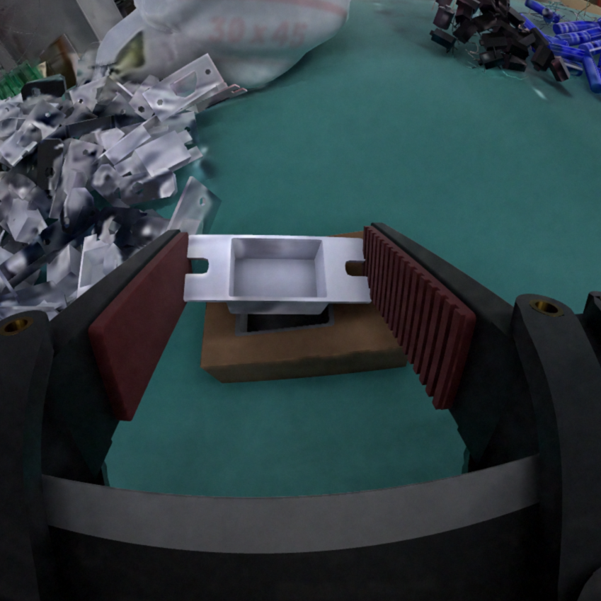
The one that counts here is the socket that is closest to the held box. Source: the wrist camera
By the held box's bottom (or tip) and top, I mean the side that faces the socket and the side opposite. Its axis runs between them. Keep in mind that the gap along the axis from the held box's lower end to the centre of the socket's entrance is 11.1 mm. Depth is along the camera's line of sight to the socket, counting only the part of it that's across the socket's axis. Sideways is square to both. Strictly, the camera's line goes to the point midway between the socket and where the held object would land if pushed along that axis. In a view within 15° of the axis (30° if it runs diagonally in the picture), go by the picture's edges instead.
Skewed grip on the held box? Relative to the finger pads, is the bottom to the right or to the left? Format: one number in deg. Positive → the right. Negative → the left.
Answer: -4

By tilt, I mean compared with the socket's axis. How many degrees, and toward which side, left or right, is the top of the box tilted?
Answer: 14 degrees, right

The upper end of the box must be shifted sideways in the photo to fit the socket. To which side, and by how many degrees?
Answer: Left, 14°

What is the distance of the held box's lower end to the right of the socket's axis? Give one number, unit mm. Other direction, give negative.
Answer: -0.3

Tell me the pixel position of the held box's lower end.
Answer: x=275, y=285

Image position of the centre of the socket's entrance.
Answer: x=282, y=299

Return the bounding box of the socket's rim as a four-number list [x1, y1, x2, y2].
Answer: [239, 266, 329, 332]

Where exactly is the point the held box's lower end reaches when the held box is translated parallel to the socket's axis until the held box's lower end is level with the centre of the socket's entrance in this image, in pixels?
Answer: x=282, y=300

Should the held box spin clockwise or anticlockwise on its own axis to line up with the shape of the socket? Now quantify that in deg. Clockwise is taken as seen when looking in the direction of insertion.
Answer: 0 degrees

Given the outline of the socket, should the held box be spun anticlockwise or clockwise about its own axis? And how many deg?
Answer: 0 degrees

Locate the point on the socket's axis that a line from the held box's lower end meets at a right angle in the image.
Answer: x=275, y=284

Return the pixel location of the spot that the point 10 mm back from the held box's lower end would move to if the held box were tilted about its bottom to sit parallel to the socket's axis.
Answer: x=267, y=270

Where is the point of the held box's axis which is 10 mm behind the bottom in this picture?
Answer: x=277, y=272

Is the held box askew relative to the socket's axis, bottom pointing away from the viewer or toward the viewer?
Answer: away

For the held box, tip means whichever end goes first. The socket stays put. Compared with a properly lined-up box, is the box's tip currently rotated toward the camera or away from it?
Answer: The tip is rotated 13° away from the camera.
